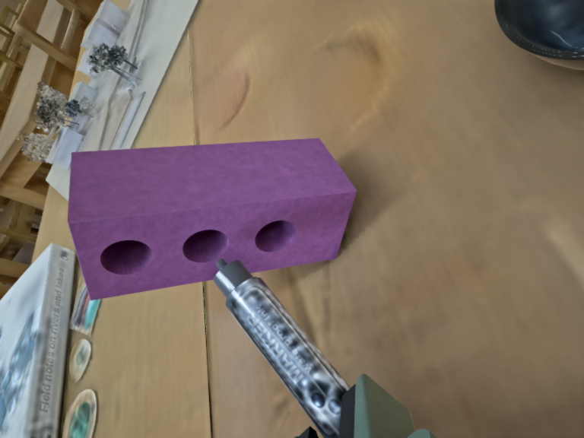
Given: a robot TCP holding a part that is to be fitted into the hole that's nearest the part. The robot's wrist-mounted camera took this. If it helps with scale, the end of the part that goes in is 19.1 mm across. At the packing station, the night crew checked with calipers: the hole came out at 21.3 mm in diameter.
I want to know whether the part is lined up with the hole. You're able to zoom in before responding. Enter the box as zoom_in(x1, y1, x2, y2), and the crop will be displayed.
zoom_in(110, 180, 340, 410)
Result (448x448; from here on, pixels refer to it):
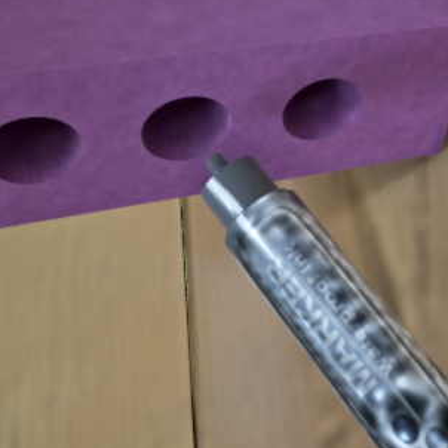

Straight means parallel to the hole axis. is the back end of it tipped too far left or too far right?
right

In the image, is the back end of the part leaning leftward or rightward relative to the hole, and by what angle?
Rightward, 20°

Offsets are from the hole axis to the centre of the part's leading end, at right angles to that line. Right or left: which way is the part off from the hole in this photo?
It's off to the right.

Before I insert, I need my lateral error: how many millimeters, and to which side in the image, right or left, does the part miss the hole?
3.5 mm, right

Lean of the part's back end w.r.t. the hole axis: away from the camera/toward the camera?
away

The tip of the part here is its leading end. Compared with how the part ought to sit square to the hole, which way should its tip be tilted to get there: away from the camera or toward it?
Away from the camera
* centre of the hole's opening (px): [186, 129]
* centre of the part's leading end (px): [209, 155]
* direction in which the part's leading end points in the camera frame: [-0.63, -0.69, 0.36]
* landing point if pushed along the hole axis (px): [200, 124]
